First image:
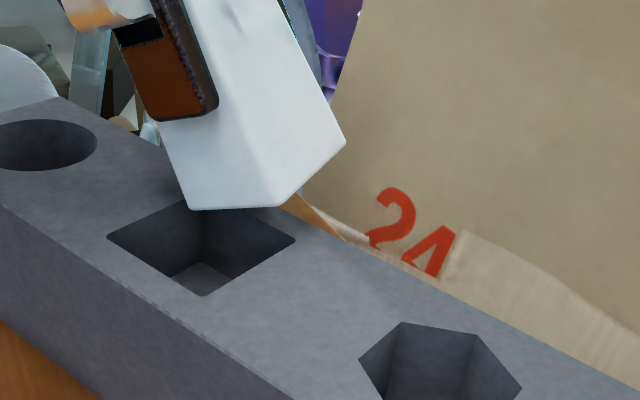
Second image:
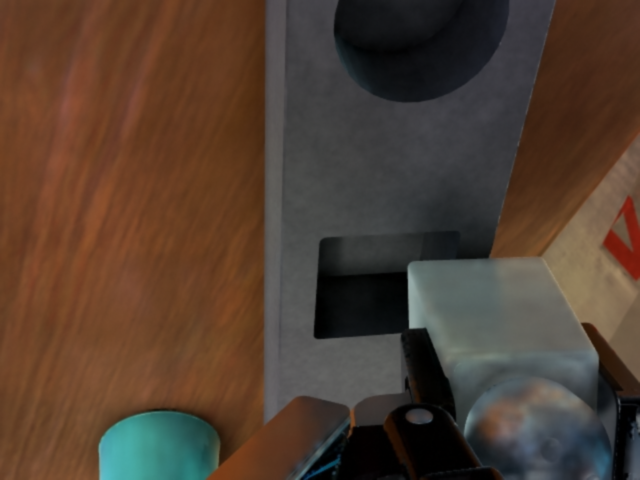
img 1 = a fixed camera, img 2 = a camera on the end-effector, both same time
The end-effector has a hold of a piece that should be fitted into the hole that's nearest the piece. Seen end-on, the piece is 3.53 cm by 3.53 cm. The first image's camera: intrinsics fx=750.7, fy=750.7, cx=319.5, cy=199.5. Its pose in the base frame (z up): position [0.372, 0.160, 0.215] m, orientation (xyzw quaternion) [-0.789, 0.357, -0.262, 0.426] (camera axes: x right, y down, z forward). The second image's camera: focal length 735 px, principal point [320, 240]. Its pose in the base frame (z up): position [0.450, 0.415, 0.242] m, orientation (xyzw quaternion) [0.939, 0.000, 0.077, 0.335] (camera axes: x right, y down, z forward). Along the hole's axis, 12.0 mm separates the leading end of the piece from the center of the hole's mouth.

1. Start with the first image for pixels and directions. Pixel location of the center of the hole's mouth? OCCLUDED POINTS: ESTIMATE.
[202, 238]

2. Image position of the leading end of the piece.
[269, 177]

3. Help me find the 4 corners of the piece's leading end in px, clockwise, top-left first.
[188, 212], [259, 153], [349, 143], [280, 208]

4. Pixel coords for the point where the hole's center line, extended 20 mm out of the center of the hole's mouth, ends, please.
[205, 174]

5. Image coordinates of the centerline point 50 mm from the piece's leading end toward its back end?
[195, 10]

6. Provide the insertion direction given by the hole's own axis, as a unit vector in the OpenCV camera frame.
[-0.11, 0.86, 0.50]

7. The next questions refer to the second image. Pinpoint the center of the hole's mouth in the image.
[384, 287]

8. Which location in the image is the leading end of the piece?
[475, 321]

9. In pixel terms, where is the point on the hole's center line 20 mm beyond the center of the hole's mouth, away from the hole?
[400, 341]

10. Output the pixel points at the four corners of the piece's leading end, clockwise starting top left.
[407, 260], [543, 255], [541, 380], [410, 384]

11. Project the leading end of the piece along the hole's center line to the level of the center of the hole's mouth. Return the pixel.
[462, 290]

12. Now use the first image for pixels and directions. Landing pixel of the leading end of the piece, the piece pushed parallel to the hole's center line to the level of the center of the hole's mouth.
[266, 213]

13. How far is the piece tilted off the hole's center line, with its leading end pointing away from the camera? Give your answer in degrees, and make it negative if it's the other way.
-8

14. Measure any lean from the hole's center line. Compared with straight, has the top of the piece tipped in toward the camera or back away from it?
It has tipped 8 degrees back away from the camera.

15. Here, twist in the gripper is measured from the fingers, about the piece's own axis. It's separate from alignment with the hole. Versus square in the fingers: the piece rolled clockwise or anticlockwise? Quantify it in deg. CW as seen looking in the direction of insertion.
0°

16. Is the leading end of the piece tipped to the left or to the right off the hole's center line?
right

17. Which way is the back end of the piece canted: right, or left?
It's canted left.

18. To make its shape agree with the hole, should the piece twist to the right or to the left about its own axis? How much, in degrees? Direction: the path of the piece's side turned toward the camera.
left, 5°

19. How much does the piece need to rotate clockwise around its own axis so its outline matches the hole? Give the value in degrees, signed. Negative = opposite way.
5

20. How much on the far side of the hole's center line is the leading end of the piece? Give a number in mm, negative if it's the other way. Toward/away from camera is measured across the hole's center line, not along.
15
